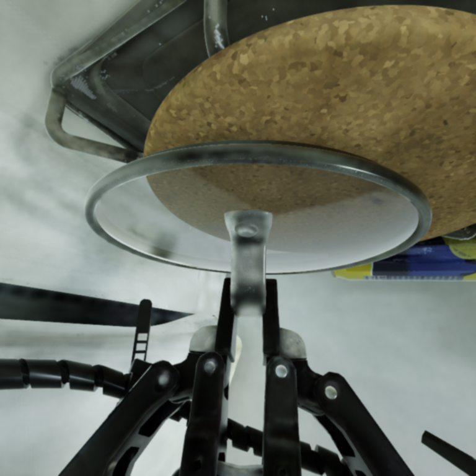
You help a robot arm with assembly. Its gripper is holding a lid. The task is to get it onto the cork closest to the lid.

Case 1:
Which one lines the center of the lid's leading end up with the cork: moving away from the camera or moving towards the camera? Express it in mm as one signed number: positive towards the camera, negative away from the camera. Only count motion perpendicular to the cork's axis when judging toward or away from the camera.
6.7

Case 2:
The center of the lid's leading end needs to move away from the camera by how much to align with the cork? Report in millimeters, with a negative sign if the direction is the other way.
-6.7

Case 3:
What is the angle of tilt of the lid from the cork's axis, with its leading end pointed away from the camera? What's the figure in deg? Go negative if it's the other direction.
-1

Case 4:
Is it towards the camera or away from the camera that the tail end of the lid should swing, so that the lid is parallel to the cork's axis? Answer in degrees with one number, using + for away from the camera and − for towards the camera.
-1

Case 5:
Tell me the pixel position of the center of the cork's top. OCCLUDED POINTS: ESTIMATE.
(313, 208)

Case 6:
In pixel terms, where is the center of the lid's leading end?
(251, 231)

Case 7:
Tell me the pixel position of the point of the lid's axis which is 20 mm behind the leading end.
(250, 265)

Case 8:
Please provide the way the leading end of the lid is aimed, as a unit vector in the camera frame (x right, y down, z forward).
[0.04, -0.95, 0.32]

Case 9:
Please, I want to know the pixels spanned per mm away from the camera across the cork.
0.8

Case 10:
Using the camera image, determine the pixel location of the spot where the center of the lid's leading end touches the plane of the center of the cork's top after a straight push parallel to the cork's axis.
(253, 211)

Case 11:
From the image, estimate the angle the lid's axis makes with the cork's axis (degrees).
3
